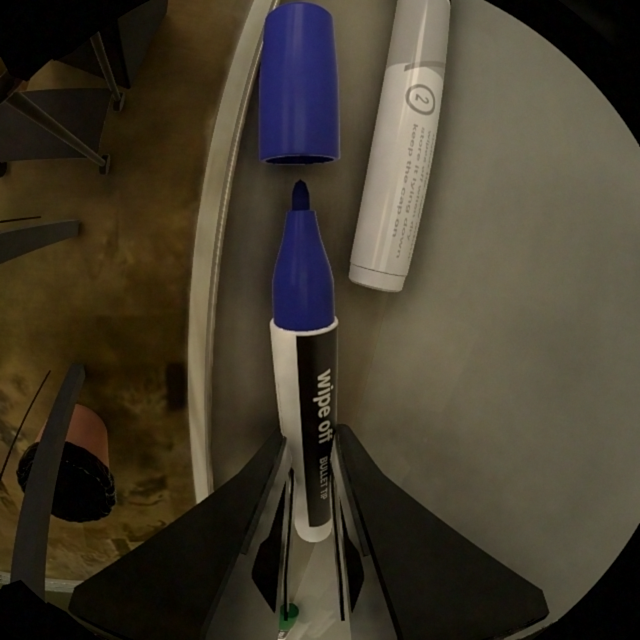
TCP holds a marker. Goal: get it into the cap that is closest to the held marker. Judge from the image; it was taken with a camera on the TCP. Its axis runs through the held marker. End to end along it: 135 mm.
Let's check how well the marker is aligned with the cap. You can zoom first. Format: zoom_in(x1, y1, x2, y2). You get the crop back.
zoom_in(220, 100, 420, 300)
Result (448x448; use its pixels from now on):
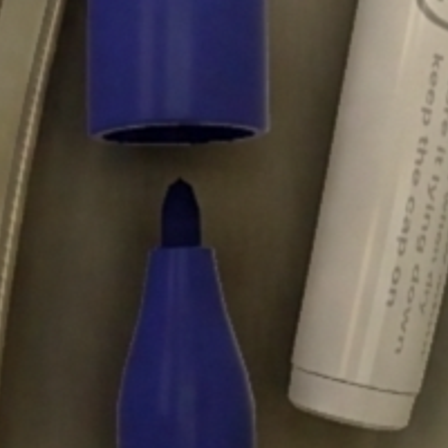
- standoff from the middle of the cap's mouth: 0.44 cm
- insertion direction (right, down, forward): [-0.01, -0.92, -0.39]
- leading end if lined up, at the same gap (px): x=179, y=176
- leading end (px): x=179, y=177
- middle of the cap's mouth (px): x=178, y=134
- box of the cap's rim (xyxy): [101, 124, 254, 142]
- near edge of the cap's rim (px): x=178, y=124
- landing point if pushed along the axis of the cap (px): x=179, y=136
